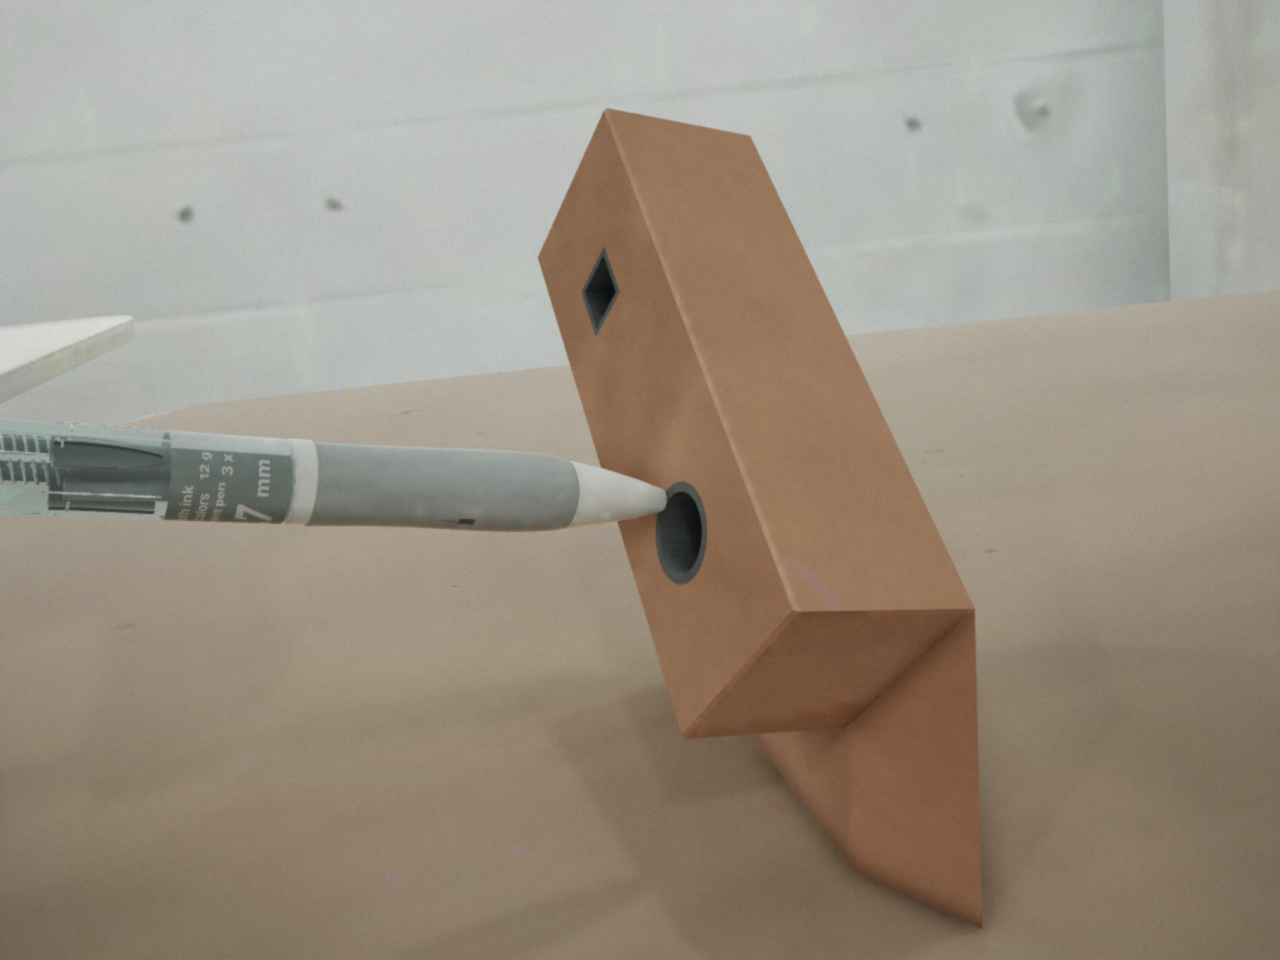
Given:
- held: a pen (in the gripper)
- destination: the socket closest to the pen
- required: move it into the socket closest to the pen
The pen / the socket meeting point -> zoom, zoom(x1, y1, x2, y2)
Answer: zoom(340, 270, 770, 700)
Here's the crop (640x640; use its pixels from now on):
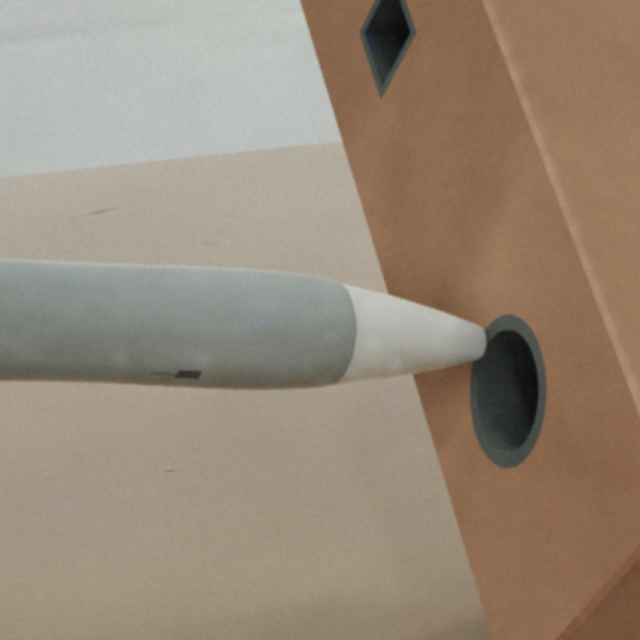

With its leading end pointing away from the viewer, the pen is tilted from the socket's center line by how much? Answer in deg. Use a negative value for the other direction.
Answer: 1

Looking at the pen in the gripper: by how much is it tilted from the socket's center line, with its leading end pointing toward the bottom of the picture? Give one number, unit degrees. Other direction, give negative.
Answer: 1

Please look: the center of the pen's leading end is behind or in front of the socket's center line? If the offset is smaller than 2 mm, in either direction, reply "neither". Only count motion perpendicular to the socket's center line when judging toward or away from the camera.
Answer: Behind

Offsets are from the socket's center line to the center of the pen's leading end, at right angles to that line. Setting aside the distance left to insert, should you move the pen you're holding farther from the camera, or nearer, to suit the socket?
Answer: Nearer

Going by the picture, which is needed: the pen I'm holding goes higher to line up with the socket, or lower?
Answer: lower

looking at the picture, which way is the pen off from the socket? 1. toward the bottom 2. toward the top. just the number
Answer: 2
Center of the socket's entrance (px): (506, 391)
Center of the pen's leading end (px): (478, 342)
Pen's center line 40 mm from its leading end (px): (77, 321)
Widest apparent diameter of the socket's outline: 123 px
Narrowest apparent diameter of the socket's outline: 61 px
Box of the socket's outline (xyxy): [477, 329, 538, 452]
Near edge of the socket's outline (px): (538, 392)
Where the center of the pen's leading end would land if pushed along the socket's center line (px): (481, 342)
